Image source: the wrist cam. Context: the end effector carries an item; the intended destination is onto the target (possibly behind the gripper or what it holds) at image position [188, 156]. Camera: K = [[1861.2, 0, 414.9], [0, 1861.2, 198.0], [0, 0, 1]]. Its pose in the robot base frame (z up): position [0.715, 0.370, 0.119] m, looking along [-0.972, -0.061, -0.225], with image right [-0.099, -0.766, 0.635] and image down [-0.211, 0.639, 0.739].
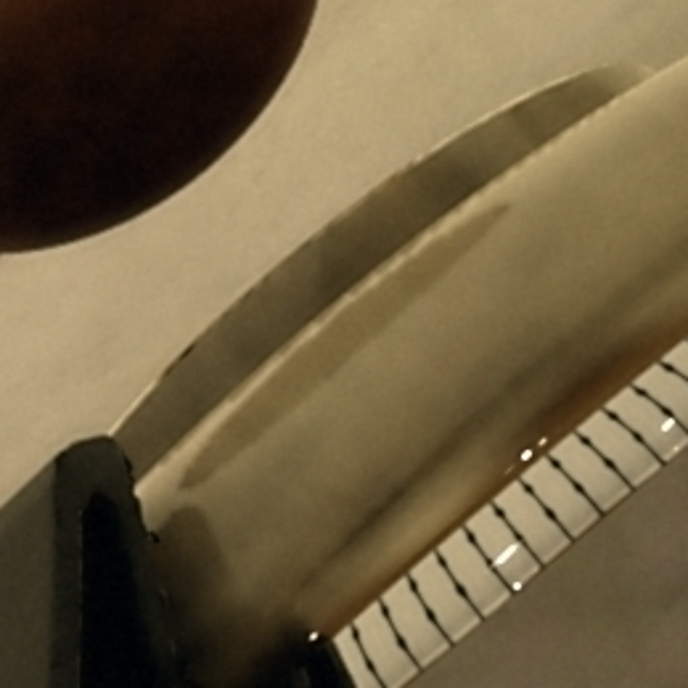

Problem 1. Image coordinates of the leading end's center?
[357, 318]

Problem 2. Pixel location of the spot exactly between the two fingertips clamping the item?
[107, 561]

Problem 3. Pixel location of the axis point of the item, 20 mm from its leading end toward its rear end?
[471, 456]

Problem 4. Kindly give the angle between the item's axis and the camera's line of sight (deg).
79

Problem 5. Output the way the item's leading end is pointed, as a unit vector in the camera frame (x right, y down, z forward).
[-0.63, -0.74, 0.22]

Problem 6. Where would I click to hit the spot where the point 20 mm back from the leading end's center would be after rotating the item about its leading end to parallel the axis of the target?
[471, 456]

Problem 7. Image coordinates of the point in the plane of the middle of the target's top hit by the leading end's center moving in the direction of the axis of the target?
[237, 175]

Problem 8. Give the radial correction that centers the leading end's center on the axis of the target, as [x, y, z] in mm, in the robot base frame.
[16.8, 2.6, 0.0]

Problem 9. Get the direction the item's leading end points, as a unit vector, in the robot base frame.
[0.00, 0.00, -1.00]

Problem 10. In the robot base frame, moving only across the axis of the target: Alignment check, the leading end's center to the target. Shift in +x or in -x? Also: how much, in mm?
17 mm +x

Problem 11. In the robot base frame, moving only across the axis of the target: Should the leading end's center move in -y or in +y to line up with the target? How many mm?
3 mm +y

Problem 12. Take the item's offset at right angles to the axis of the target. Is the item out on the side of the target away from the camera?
Yes

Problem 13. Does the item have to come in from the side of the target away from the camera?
Yes

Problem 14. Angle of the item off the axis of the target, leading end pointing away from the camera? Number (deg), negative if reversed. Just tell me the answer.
0

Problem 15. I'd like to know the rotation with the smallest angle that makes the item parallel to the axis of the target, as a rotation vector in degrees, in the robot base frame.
[0, 0, 0]

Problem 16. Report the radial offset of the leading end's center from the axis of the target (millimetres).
17
